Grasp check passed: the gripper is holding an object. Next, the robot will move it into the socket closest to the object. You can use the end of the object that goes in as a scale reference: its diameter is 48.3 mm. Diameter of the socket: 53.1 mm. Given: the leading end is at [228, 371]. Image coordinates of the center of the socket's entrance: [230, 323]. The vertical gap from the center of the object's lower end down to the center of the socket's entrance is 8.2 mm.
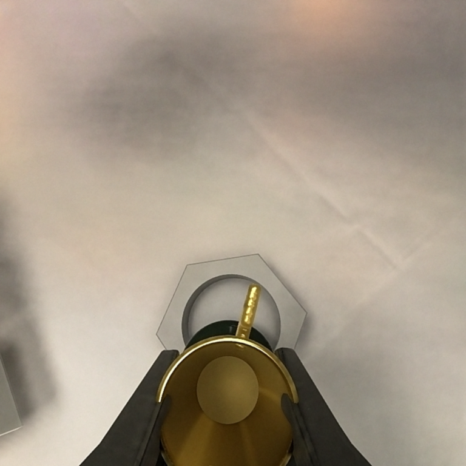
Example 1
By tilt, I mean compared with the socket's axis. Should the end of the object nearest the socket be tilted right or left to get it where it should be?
right
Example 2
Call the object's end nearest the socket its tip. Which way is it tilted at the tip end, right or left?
left
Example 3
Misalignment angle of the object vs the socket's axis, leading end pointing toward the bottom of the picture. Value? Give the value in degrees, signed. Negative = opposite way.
1
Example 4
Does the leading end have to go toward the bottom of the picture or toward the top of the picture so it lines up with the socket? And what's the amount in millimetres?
Up, 22.5 mm
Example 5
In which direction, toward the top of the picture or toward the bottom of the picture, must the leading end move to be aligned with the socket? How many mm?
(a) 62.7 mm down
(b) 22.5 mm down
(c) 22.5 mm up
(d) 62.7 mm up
c
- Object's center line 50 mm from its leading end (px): [227, 384]
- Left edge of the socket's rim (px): [181, 323]
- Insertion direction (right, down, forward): [0.11, 0.28, 0.95]
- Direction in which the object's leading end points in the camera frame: [-0.01, 0.30, 0.95]
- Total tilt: 7°
